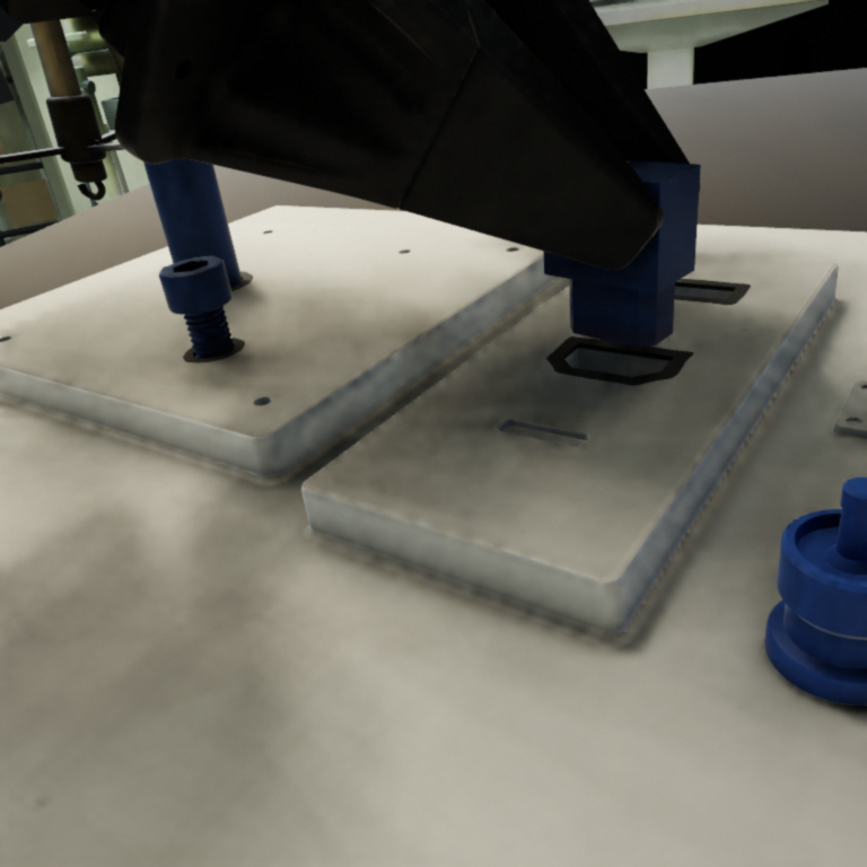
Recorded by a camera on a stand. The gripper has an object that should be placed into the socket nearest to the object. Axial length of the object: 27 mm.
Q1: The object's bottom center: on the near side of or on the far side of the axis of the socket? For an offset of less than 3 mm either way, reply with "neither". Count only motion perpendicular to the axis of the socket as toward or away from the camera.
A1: neither

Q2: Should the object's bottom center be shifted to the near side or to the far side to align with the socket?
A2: far side

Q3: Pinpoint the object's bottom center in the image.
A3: (617, 332)

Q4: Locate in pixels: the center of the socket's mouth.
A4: (613, 360)

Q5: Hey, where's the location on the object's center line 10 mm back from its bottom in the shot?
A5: (617, 275)

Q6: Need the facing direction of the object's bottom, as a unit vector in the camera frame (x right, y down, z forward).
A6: [0.11, 0.87, 0.49]

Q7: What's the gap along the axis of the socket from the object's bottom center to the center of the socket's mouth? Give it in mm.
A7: 6.4 mm

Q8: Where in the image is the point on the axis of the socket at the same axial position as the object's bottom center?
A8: (612, 326)

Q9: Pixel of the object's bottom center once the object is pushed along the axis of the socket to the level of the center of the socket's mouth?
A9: (617, 366)

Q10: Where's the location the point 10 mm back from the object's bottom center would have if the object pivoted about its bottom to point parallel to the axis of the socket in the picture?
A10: (616, 275)

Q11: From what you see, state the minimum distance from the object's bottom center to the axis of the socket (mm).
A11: 2.5
